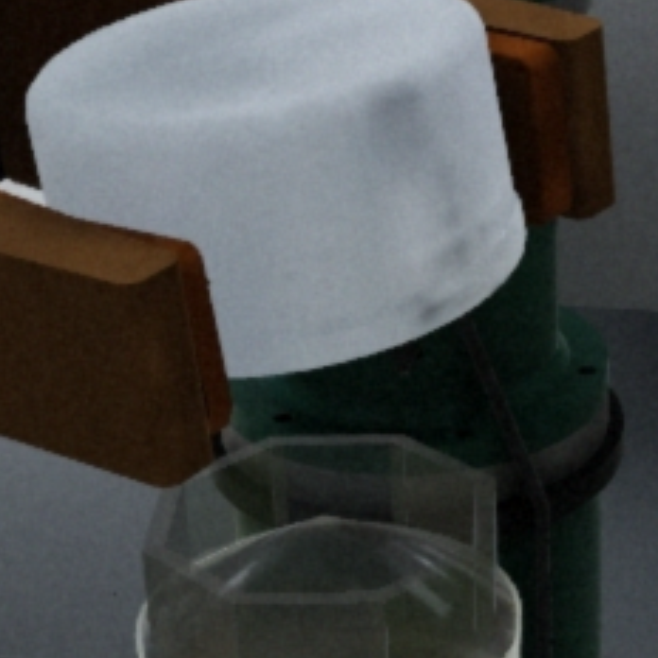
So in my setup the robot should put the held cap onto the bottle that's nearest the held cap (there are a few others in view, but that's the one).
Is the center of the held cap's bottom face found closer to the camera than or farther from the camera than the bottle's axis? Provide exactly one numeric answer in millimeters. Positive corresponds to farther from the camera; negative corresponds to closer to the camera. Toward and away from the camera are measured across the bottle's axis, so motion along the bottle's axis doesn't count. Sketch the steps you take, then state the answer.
Lower end at (298, 273), bottle at (324, 513)
Gap along the axis ≈ 17.2 mm
Pushed straight on, it lands at (312, 504)
Its miss has a component of 9.9 px farther from the camera
Scale that way ≈ 7.04 px/mm
Offset = 9.9 / 7.04 = 1.4 mm
=> 1.4

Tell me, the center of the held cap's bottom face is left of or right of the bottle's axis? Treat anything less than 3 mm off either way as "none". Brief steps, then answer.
Lower end at (298, 273), bottle at (324, 513)
Gap along the axis ≈ 17.2 mm
Pushed straight on, it lands at (312, 504)
Its miss has a component of 11.4 px left
Scale that way ≈ 14.62 px/mm
Offset = 11.4 / 14.62 = 0.8 mm
=> none

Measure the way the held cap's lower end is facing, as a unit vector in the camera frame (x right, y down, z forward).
[0.14, 0.89, 0.43]

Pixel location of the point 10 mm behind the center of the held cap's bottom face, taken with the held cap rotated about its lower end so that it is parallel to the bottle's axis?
(289, 129)
